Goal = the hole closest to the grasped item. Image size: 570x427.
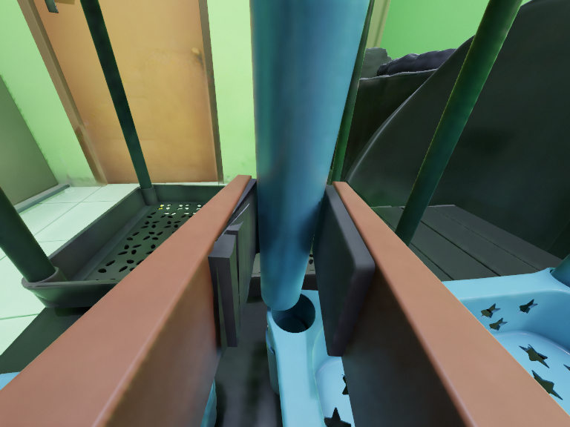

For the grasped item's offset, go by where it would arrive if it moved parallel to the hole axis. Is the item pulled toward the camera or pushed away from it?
pushed

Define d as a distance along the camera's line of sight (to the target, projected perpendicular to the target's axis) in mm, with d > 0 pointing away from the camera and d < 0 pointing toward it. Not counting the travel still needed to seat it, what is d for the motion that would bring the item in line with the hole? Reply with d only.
-5

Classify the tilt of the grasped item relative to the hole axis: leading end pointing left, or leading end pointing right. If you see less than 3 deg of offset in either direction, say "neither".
neither

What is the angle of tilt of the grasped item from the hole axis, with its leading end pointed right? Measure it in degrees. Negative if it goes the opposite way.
-1

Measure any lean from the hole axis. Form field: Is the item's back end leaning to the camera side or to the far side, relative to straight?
The back end leans 7° to the camera side.

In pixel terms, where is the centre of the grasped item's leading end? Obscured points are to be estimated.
(280, 292)

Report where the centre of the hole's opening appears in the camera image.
(293, 310)

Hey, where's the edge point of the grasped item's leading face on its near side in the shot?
(277, 311)

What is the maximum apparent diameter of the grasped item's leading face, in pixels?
39 px

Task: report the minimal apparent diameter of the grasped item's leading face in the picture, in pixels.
35 px

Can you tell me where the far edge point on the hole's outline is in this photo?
(294, 291)

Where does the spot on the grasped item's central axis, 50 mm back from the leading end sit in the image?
(289, 202)

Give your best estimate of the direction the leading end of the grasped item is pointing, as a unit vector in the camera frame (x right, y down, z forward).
[-0.07, 0.79, 0.60]

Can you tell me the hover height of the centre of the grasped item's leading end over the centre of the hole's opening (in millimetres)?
3 mm

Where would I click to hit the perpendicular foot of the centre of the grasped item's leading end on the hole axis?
(294, 305)

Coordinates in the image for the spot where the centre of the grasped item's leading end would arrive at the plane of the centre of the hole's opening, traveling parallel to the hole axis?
(280, 297)
